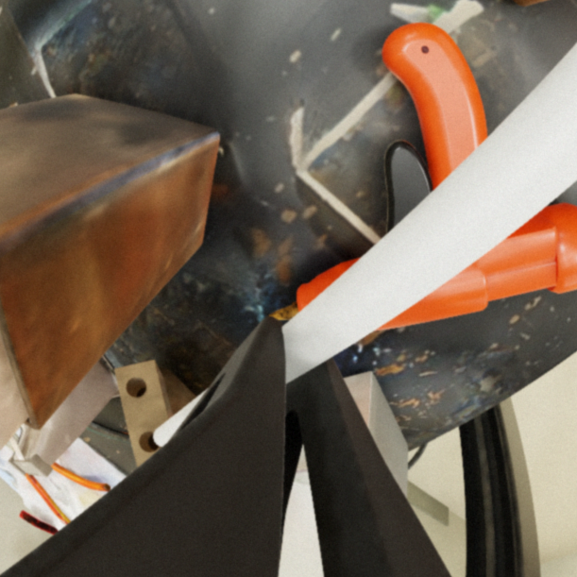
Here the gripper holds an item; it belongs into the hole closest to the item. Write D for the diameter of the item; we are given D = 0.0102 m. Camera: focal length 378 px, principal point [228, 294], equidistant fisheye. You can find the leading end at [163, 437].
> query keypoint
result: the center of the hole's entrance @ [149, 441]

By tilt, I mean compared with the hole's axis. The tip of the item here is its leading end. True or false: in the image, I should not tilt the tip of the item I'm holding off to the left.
True

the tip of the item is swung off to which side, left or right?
left

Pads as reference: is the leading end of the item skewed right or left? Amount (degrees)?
0 degrees

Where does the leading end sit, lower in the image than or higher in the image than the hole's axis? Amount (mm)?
2.9 mm higher

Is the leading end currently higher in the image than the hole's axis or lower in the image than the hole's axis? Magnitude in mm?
2.9 mm higher

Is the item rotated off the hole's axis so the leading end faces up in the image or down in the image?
Down

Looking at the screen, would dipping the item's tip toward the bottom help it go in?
No

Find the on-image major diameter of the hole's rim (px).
21

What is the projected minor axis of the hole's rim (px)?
20

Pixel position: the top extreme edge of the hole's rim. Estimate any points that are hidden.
[149, 431]

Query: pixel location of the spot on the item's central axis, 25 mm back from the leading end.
[175, 429]

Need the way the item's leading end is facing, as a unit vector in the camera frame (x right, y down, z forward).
[-0.37, 0.47, 0.80]

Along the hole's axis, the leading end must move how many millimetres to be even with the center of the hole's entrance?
Hard to tell from nearly end-on: probably 0 to 14 mm. A side view would help.

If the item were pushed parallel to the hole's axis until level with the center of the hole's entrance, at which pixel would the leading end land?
[164, 437]
